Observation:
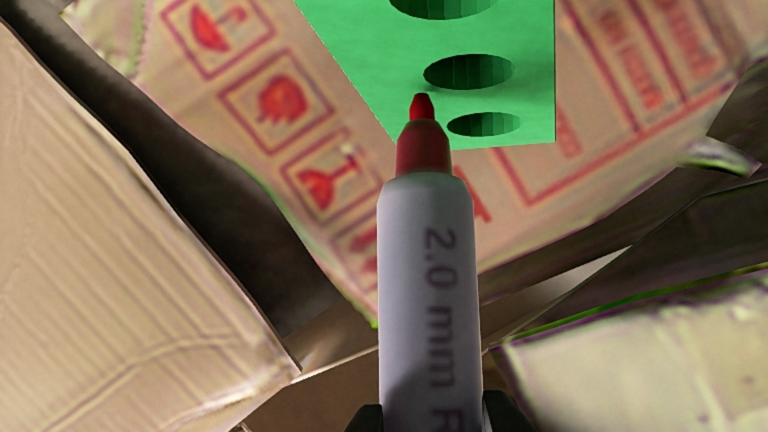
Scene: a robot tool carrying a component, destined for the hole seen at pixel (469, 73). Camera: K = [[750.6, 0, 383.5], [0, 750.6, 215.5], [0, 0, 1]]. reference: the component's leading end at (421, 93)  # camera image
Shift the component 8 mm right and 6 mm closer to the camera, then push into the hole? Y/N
No. Tilt the component's tail end 4 deg farther from the camera, pivoting on its leading end. Then make that move, and slide it straight in.
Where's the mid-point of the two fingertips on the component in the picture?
(432, 430)
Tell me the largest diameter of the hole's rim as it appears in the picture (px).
92 px
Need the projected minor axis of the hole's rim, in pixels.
36 px
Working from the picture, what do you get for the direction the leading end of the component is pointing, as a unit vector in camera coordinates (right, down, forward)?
[-0.02, -0.96, 0.27]
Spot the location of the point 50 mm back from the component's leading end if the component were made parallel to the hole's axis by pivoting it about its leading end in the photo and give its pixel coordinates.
(428, 389)
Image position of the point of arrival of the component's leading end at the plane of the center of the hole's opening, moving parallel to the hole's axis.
(421, 88)
